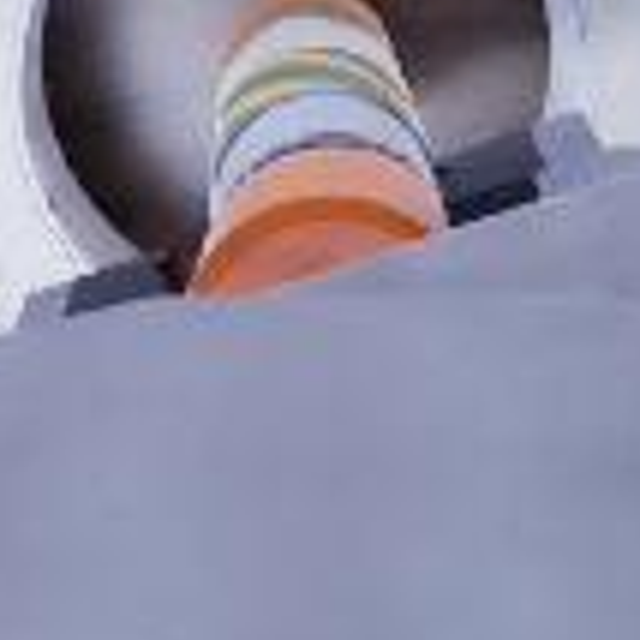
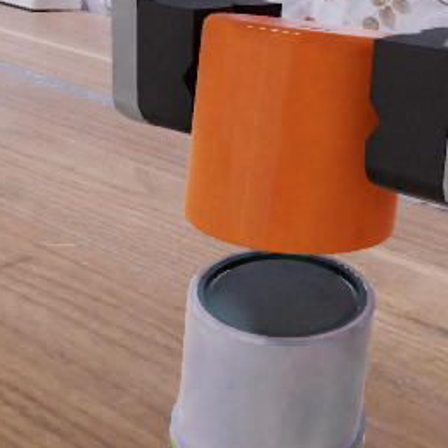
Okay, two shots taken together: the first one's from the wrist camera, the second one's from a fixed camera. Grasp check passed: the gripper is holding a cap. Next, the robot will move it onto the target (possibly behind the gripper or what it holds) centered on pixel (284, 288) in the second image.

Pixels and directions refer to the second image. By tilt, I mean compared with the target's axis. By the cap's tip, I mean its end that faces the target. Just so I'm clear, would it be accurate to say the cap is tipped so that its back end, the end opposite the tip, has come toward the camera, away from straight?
No
